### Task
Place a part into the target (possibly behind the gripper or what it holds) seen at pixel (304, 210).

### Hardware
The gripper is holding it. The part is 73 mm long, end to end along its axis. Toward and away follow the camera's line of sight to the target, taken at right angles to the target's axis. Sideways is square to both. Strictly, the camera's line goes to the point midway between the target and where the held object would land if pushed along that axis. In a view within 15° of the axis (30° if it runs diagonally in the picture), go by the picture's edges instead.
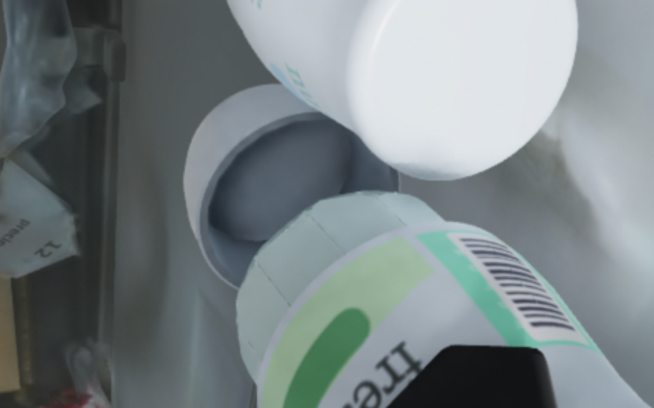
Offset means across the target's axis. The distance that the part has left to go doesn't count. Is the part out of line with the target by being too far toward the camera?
Yes
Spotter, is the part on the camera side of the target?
Yes
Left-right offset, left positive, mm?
3 mm
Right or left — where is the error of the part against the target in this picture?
Left
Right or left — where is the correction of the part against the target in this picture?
Right
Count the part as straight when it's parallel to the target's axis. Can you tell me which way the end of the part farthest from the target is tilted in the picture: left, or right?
Right
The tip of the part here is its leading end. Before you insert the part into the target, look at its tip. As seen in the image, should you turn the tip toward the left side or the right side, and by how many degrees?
The right side, 4 degrees
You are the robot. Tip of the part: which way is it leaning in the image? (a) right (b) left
b
